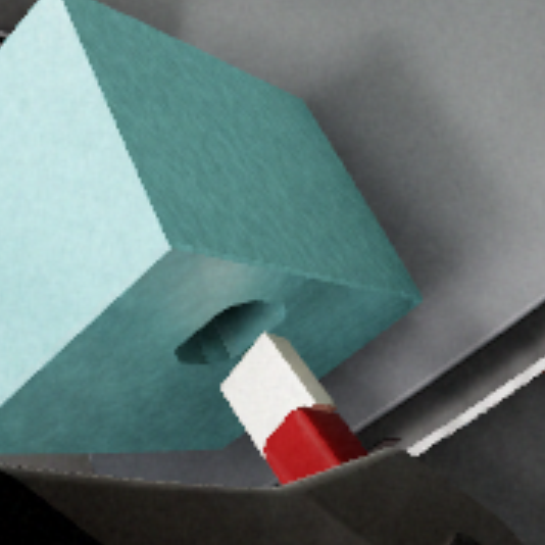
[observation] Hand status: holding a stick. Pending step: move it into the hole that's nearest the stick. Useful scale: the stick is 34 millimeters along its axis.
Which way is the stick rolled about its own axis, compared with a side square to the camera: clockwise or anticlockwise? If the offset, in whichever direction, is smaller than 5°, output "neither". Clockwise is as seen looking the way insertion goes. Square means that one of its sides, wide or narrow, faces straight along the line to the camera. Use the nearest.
anticlockwise
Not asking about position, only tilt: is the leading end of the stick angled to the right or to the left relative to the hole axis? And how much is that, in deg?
7° left
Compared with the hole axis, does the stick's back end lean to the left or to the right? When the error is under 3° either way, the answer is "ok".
right
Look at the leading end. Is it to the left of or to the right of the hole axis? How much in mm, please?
0.8 mm right
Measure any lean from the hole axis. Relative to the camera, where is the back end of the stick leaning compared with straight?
Toward the camera
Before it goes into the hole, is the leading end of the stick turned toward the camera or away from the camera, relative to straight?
away
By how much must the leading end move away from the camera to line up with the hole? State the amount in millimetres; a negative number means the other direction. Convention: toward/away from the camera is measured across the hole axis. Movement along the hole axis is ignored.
0.5
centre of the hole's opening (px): (230, 334)
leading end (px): (252, 362)
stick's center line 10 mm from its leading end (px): (299, 430)
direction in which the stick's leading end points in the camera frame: [-0.43, -0.53, 0.73]
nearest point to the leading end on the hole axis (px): (246, 367)
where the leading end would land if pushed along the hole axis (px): (236, 329)
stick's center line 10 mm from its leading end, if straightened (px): (293, 446)
